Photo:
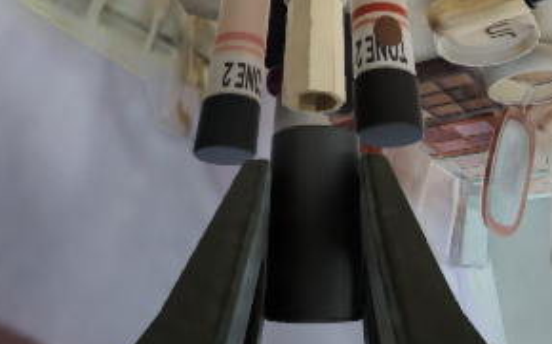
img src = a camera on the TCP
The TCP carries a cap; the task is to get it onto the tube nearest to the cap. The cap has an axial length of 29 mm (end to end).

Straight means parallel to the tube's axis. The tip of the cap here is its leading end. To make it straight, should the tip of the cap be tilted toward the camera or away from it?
The tip should be tilted 6.9° away from the camera.
